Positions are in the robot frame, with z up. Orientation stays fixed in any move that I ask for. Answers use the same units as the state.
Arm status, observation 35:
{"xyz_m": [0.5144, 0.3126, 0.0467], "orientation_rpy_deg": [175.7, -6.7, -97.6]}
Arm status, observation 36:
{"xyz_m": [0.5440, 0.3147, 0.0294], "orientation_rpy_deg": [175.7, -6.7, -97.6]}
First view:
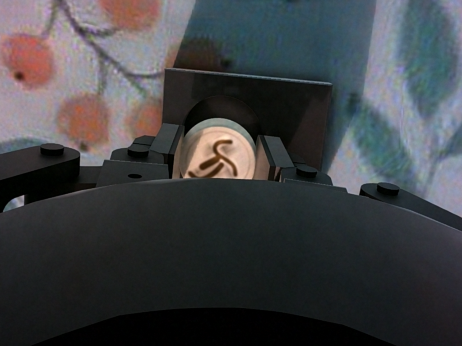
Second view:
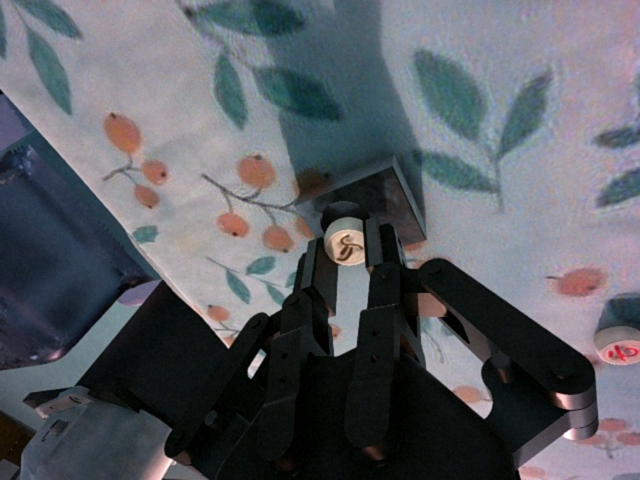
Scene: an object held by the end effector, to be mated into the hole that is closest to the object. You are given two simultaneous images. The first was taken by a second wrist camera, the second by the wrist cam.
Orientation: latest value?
[175.7, -6.7, -97.6]
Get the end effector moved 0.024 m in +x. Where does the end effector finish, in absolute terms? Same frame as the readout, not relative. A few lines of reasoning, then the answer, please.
Now at [0.5440, 0.3147, 0.0294]
Move by [0.0240, 0.0000, 0.0000]
x: 0.5440 + 0.0240 = 0.5680
y: 0.3147 + 0.0000 = 0.3147
z: 0.0294 + 0.0000 = 0.0294
So: [0.5680, 0.3147, 0.0294]
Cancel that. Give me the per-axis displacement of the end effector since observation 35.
[0.0296, 0.0021, -0.0173]
